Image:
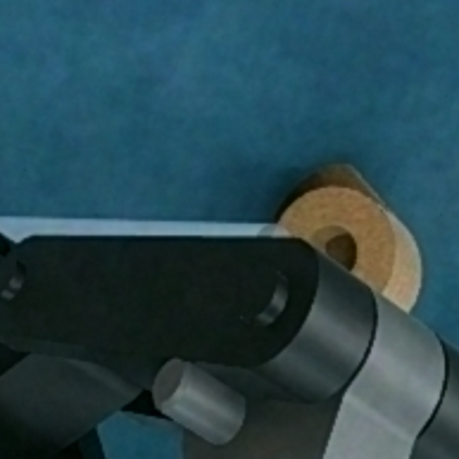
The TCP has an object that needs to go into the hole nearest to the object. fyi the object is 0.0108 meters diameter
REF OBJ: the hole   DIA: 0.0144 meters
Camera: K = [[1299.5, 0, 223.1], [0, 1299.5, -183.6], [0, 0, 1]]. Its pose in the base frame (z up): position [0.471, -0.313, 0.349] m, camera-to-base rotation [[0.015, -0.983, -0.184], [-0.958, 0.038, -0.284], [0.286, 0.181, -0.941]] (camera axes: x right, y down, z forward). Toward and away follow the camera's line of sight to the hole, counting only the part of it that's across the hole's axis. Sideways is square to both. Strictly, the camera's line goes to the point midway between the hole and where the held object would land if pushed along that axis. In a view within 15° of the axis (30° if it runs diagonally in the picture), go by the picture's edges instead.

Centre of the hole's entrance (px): [331, 252]
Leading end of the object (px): [273, 245]
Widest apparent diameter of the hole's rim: 56 px
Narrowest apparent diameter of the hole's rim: 51 px
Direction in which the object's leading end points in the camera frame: [0.38, 0.29, 0.88]
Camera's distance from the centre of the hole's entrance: 36.6 cm
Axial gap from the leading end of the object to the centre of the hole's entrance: 5.7 mm
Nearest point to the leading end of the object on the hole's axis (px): [324, 248]
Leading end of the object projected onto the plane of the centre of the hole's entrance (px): [280, 249]
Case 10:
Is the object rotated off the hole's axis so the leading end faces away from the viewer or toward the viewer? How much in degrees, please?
Can't tell exactly from this view: somewhere between 28.0° toward and 10.0° away. A closer look or another angle would help.
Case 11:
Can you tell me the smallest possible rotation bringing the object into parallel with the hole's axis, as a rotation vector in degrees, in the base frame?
[-2, 9, -6]
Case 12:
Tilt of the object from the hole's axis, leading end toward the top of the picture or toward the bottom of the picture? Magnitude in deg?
Unclear from this view: probably between 37.0° up and 2.0° down. A closer look or another angle would help.
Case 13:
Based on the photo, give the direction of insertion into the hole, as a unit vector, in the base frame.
[-0.60, -0.56, -0.57]
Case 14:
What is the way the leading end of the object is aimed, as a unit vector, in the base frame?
[-0.44, -0.60, -0.67]
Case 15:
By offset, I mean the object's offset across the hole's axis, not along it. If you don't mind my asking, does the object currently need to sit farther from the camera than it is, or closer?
closer
